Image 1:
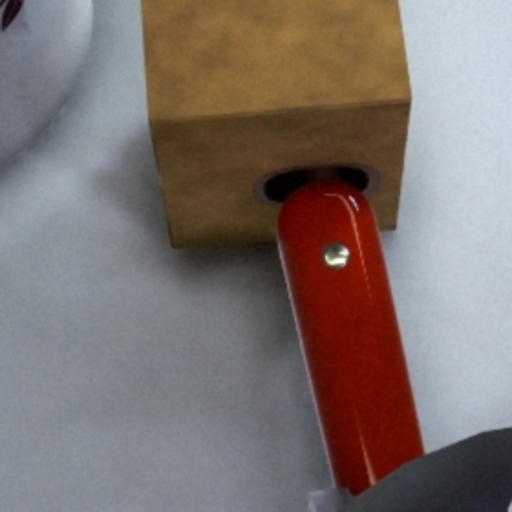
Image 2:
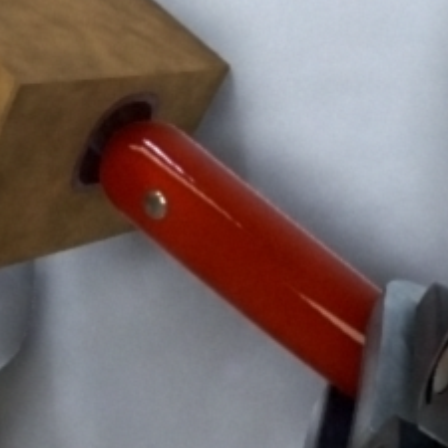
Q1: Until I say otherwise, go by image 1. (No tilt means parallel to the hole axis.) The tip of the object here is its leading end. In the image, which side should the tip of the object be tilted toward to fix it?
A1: Right
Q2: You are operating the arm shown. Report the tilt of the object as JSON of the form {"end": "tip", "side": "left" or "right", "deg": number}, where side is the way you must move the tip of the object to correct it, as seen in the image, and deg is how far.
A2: {"end": "tip", "side": "right", "deg": 5.6}
